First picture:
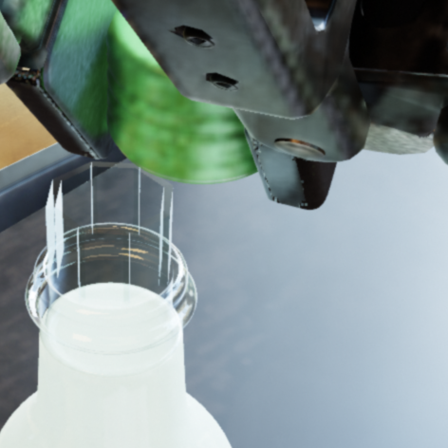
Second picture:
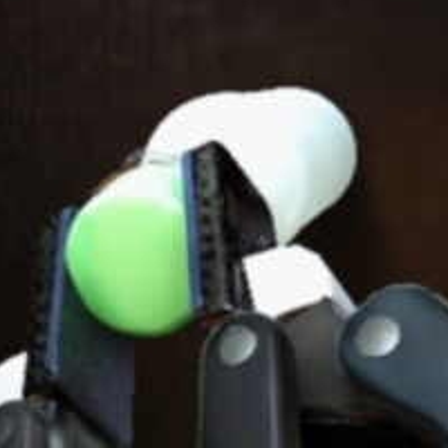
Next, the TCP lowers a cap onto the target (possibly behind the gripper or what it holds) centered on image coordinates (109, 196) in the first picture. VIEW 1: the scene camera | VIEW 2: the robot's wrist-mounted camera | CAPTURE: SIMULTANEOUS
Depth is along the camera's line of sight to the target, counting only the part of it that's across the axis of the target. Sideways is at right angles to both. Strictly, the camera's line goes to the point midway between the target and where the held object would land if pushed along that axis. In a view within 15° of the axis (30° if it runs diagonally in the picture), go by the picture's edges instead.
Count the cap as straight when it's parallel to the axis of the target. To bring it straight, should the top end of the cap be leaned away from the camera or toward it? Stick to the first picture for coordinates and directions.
Lean it 9 degrees away from the camera.
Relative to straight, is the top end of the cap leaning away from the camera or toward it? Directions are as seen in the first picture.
It leans 9 degrees toward the camera.
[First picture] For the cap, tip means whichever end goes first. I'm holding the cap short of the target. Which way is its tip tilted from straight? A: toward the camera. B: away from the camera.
B
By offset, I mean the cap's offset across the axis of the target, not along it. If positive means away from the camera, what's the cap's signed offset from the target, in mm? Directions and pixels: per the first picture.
-9.3 mm
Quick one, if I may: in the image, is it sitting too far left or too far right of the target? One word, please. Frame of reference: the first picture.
right
